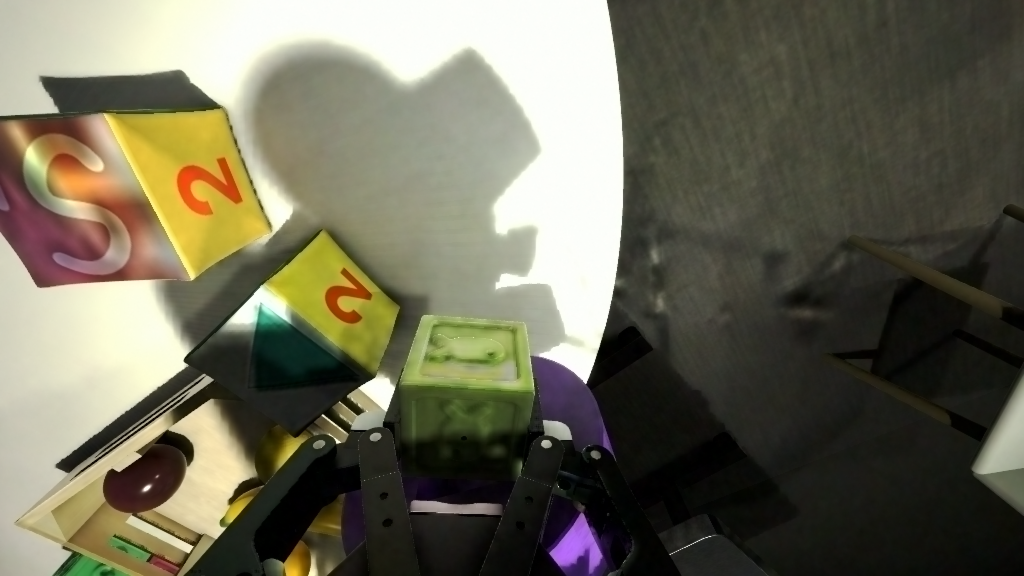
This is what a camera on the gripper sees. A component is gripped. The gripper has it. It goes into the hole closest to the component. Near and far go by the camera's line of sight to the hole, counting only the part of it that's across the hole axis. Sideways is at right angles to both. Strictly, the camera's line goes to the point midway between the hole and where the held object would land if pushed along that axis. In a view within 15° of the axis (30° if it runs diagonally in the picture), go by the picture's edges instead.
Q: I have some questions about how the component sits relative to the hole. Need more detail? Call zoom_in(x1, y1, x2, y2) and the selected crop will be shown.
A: zoom_in(290, 256, 610, 576)
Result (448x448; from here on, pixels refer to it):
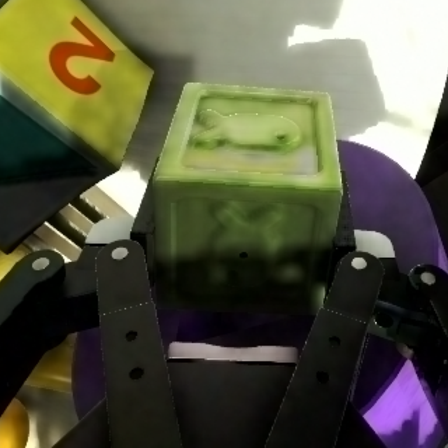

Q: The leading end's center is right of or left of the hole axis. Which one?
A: Right

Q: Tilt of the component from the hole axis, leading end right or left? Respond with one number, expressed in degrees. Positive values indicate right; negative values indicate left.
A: -23

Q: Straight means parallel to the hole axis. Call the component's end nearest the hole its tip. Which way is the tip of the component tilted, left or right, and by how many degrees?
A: Left, 23 degrees

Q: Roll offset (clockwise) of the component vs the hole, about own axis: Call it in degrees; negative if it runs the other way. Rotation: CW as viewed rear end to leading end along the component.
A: 0

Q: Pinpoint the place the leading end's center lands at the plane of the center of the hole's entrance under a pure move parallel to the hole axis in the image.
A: (260, 274)

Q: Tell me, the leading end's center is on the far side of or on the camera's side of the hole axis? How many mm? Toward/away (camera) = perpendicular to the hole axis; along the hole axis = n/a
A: Camera's side, 7.9 mm

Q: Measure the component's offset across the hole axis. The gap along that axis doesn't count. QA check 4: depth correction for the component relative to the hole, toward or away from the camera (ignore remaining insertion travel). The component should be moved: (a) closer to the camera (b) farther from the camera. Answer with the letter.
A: b

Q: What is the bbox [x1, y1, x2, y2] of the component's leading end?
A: [154, 194, 321, 318]

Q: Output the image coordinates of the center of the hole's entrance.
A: (250, 263)

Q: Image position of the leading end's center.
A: (245, 249)

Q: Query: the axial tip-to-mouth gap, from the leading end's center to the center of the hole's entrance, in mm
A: 14.8 mm

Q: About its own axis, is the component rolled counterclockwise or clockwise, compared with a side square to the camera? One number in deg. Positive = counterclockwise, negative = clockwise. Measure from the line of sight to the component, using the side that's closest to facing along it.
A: -1

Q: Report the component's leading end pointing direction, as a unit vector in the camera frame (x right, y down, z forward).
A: [-0.11, 0.89, 0.44]

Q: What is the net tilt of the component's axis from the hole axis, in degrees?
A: 26°
